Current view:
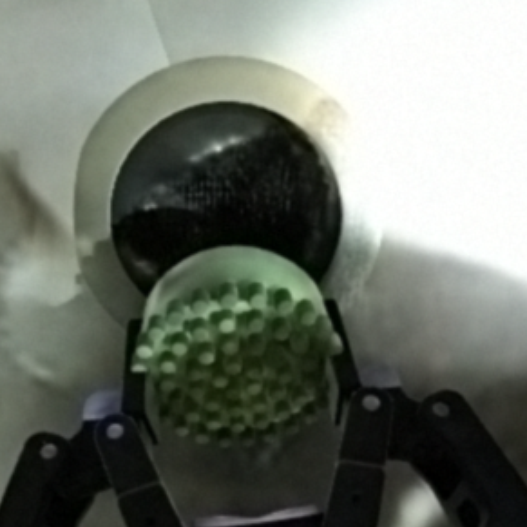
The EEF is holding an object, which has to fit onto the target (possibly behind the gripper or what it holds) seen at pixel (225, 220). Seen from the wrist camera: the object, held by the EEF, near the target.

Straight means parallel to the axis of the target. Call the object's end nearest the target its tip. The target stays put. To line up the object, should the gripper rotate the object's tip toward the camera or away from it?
Rotate the tip 14° away from the camera.

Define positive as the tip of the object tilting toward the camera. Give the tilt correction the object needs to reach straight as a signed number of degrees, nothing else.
-14

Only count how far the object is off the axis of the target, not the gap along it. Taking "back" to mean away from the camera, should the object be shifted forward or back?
forward

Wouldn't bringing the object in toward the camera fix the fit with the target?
Yes

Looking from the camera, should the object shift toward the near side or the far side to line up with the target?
Near side

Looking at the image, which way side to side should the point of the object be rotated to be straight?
Right

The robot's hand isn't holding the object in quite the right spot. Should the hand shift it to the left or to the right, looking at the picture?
It should shift it to the left.
